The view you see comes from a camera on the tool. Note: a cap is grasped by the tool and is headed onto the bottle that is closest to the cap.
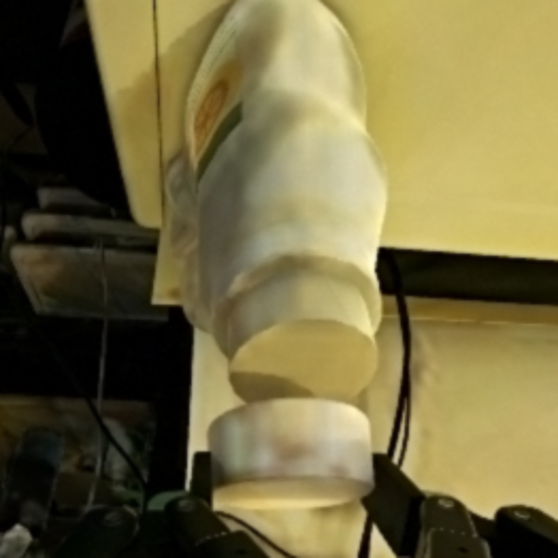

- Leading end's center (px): (286, 428)
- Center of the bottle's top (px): (302, 374)
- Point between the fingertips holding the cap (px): (286, 470)
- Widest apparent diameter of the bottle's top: 150 px
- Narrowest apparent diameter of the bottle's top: 93 px
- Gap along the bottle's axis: 13.7 mm
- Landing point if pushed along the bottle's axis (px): (283, 400)
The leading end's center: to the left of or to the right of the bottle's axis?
Left
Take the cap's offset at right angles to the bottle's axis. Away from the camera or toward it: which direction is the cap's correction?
Toward the camera.
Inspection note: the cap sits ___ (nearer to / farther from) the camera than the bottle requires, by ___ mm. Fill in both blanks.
Farther from, 15.3 mm
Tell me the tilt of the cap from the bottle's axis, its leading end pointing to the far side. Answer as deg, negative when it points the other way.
-12
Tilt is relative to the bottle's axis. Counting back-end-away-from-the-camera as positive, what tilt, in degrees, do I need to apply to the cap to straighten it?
-12 degrees
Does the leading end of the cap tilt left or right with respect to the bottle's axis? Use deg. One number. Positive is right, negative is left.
3
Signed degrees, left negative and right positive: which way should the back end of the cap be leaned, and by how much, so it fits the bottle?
+3°
